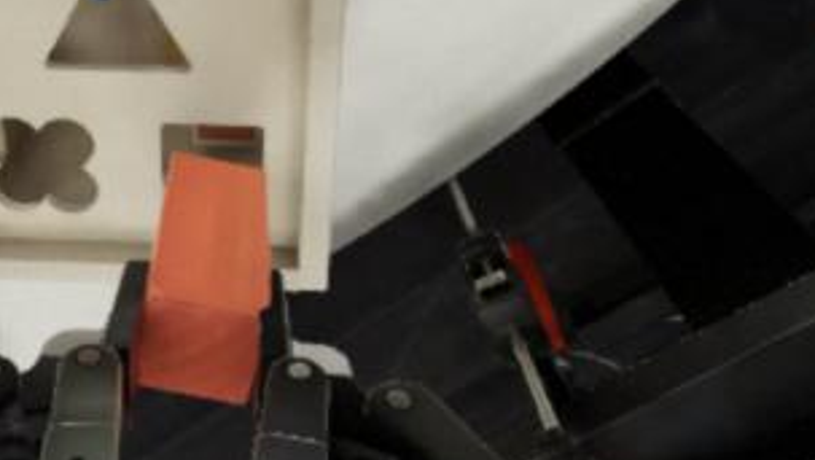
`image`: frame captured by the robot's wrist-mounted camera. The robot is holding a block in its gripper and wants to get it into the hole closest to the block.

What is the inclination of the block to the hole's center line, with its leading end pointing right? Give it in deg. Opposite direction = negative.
-2

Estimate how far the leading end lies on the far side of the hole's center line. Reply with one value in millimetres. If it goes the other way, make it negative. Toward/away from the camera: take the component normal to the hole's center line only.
-7.6

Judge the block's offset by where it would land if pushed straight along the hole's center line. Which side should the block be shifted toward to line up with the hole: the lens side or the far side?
the far side

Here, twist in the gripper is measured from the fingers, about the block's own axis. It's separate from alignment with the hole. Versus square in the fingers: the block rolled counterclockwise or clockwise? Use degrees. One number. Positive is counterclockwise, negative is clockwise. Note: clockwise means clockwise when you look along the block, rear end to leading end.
-10

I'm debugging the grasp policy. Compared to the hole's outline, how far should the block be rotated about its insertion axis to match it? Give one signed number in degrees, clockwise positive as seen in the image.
-12°

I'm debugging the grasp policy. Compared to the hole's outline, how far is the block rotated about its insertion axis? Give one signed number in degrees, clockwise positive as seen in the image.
12°

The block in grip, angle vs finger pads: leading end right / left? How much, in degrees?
0°

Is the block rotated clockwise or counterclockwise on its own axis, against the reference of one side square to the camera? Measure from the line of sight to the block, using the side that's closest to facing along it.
Clockwise

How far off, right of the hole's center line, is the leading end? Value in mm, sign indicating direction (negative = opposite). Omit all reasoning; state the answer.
0.6

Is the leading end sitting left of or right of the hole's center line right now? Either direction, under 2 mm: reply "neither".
neither

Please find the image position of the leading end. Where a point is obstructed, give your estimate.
(210, 198)

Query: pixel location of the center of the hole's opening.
(212, 169)

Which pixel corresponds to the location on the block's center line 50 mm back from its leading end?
(201, 321)

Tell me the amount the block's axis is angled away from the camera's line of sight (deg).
36°

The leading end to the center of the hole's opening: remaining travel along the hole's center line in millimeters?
26.7 mm

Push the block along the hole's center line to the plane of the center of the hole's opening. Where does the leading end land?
(216, 150)

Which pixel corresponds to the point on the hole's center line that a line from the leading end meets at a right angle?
(206, 217)
